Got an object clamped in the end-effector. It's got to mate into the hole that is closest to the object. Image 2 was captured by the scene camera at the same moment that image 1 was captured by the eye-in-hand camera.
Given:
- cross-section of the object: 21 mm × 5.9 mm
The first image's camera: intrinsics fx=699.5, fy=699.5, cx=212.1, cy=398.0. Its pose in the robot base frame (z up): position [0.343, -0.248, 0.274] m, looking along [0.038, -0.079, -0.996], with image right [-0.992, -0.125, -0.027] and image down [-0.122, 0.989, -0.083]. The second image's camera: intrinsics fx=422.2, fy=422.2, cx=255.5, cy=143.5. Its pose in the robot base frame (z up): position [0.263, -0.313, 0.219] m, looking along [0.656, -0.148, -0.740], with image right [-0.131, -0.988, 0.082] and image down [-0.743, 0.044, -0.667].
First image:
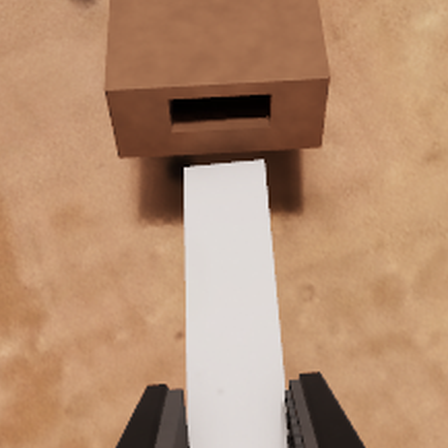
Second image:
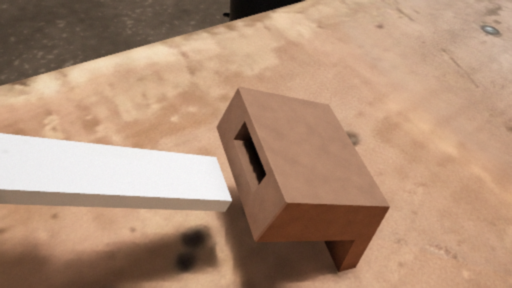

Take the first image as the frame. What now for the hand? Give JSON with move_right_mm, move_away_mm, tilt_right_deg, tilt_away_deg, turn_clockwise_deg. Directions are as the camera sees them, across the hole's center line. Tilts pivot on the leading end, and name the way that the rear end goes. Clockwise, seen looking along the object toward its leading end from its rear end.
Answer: {"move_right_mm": -0.4, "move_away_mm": -15.0, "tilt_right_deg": 0, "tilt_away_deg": 1, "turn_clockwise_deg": 3}
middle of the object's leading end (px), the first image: x=224, y=172
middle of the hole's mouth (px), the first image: x=220, y=113
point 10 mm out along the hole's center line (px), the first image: x=221, y=142
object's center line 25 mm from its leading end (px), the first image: x=228, y=245
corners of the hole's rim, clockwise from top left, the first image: x=168, y=99, x=271, y=93, x=270, y=127, x=171, y=132
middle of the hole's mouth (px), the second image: x=248, y=155
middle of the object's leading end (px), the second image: x=220, y=183
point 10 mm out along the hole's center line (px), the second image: x=223, y=153
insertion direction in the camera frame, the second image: [0.85, 0.10, 0.52]
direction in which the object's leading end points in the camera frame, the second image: [0.84, 0.12, 0.53]
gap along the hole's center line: 4.5 mm
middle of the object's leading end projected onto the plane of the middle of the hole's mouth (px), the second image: x=231, y=184
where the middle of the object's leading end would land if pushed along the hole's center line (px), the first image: x=224, y=159
